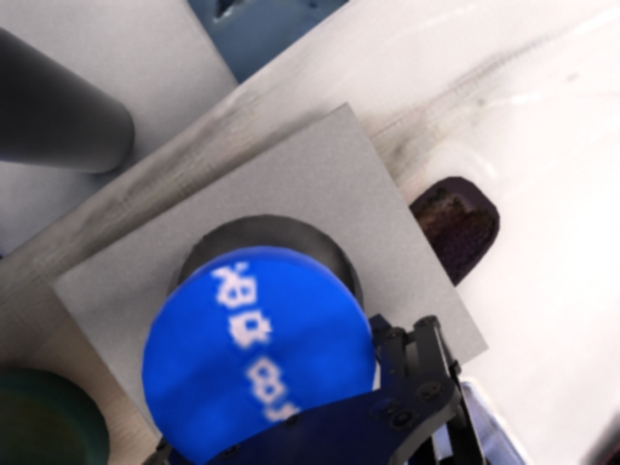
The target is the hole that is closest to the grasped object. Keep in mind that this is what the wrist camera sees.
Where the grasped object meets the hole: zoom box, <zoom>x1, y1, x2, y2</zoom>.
<zoom>60, 85, 440, 465</zoom>
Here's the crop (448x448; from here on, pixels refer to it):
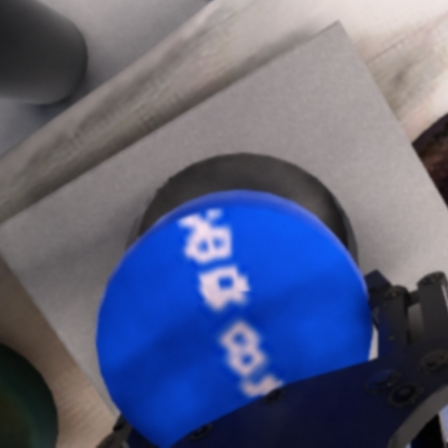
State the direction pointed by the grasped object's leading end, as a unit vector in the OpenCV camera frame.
[-0.08, -0.12, 0.99]
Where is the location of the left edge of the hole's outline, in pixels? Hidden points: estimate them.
[122, 265]
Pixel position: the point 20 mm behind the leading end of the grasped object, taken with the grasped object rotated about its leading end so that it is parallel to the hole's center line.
[238, 330]
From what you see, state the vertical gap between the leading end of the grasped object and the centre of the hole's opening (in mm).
11.6
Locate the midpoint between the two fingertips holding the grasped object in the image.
[265, 352]
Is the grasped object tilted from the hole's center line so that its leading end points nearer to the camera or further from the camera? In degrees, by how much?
2.1° nearer
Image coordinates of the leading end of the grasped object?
[239, 305]
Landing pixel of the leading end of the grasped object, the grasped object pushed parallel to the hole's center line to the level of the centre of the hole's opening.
[240, 294]
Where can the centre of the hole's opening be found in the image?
[243, 270]
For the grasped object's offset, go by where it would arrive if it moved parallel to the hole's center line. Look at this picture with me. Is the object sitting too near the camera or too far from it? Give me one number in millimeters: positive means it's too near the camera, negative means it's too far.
-8.1 mm
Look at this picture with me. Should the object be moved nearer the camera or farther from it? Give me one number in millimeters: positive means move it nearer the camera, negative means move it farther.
+8.1 mm
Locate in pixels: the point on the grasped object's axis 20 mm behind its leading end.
[238, 332]
